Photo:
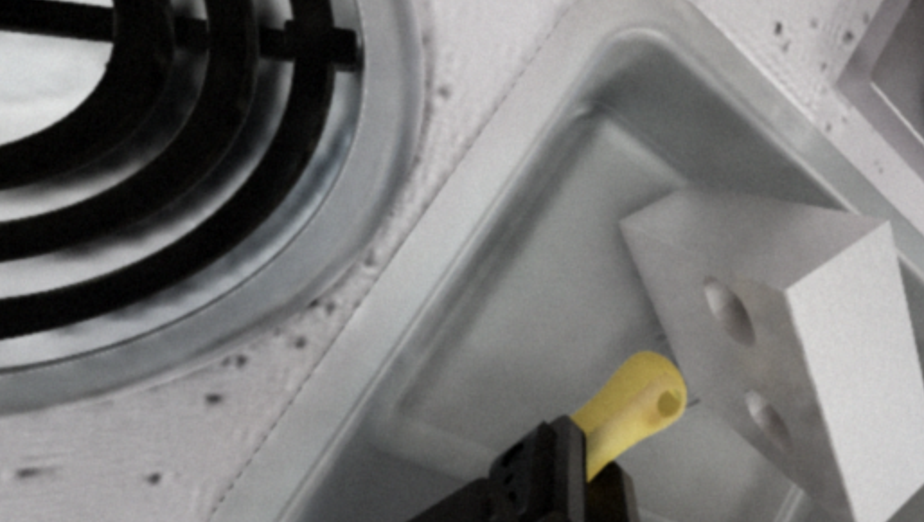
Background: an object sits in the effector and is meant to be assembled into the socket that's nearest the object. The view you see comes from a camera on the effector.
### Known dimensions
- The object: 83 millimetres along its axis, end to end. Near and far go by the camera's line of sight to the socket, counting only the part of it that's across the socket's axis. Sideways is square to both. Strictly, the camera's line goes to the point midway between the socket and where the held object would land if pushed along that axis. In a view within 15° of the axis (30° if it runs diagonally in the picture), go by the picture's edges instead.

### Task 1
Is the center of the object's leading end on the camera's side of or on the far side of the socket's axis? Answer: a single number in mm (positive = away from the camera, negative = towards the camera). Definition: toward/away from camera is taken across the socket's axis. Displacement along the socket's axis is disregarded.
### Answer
+12.4

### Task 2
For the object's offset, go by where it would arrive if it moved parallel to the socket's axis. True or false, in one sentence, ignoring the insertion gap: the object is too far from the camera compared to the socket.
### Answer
True, it is too far from the camera.

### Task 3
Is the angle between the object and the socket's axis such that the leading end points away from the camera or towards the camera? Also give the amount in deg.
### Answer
4.7° towards

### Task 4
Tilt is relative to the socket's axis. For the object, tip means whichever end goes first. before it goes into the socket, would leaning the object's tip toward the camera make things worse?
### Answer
yes

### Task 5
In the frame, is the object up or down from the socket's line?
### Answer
It's down from the line in the frame.

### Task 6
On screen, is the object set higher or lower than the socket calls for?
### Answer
lower
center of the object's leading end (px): [676, 368]
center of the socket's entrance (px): [728, 311]
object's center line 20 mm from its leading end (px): [623, 412]
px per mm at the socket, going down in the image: 3.4
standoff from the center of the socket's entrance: 19.6 mm
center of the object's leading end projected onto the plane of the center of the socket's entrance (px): [726, 334]
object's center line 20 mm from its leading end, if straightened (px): [619, 406]
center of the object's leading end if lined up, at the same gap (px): [674, 347]
